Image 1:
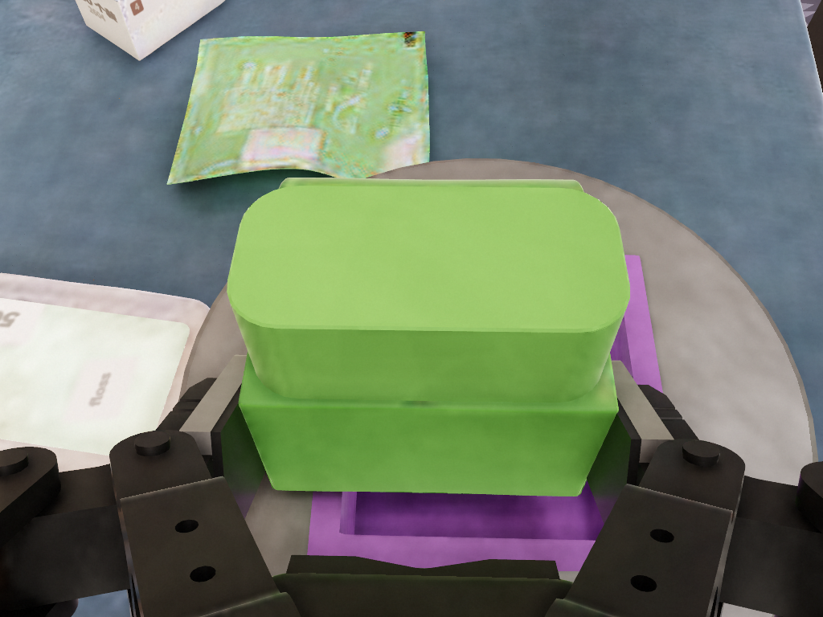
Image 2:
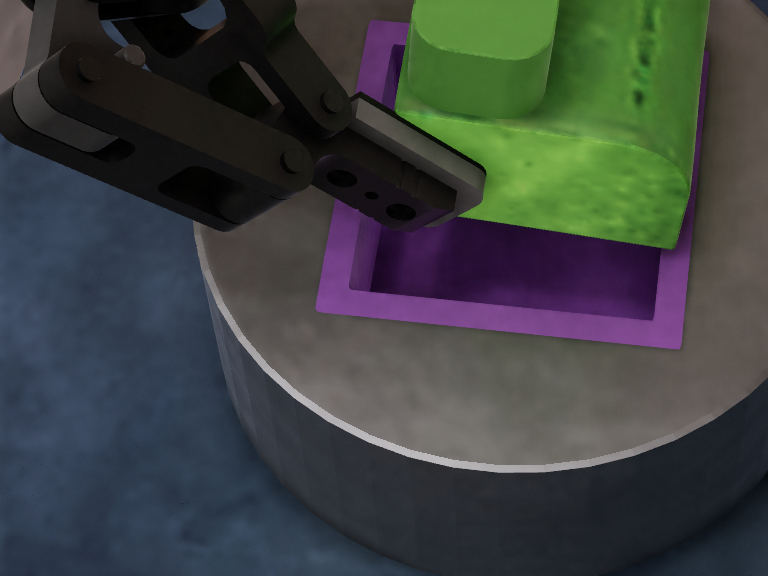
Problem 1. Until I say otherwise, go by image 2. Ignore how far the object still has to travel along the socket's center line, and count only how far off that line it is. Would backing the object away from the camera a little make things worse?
Yes
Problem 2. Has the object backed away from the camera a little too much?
Yes
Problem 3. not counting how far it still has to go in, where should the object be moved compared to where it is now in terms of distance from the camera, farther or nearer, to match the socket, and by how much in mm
nearer, 14 mm
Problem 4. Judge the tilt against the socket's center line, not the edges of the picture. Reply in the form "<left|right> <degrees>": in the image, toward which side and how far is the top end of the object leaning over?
right 5
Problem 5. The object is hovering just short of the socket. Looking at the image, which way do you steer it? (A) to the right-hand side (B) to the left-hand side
B
